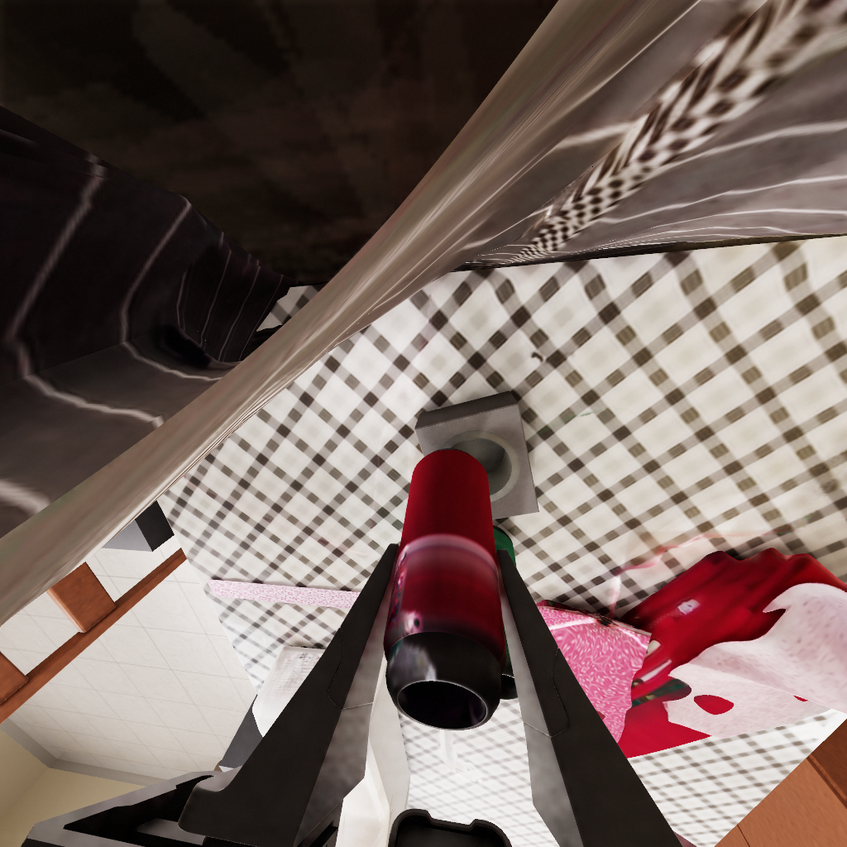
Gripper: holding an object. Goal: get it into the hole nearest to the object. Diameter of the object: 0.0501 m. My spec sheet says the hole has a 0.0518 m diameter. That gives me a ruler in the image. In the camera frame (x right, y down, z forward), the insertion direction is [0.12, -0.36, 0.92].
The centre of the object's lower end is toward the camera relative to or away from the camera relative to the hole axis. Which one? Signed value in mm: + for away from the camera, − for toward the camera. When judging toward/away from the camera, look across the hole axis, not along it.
-6.5
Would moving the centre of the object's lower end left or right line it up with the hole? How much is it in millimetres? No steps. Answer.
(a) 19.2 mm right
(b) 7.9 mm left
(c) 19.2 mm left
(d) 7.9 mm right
a
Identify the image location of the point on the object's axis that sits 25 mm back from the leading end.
[448, 500]
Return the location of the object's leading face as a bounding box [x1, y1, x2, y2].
[417, 447, 482, 503]
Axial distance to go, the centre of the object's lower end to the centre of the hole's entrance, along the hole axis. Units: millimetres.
19.7 mm
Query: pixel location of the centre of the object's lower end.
[449, 476]
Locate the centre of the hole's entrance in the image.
[476, 469]
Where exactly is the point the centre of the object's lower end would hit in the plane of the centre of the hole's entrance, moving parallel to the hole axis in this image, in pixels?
[450, 462]
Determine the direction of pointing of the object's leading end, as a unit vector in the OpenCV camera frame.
[0.11, -0.37, 0.92]
